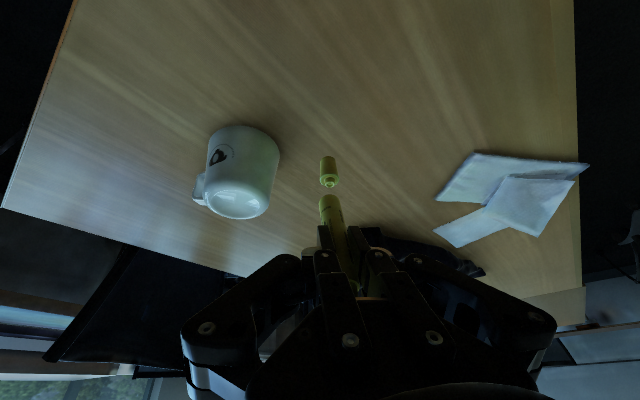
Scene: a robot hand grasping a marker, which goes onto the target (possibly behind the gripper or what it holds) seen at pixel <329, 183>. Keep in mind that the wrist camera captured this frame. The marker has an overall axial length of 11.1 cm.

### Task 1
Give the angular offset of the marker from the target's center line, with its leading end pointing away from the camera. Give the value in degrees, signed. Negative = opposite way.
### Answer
+22
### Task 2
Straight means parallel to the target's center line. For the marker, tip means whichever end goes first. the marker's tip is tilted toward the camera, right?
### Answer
no
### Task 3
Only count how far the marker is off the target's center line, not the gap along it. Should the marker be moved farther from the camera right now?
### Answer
Yes
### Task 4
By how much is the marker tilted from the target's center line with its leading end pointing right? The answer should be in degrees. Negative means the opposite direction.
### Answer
-3
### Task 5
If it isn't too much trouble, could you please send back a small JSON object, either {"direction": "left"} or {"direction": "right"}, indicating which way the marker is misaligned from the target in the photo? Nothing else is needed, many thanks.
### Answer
{"direction": "left"}
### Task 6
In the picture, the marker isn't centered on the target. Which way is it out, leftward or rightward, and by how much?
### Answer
Leftward, 2.3 mm
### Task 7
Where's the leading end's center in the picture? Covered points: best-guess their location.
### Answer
[329, 202]
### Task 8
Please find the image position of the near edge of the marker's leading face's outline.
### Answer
[328, 193]
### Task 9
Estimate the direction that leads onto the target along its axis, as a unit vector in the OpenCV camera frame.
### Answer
[-0.05, -0.80, 0.60]
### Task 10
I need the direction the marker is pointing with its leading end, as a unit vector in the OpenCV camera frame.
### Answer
[-0.07, -0.52, 0.85]
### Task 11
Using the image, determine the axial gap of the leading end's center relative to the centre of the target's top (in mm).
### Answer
24.5
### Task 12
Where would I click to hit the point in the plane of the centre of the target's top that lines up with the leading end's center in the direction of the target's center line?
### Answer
[327, 181]
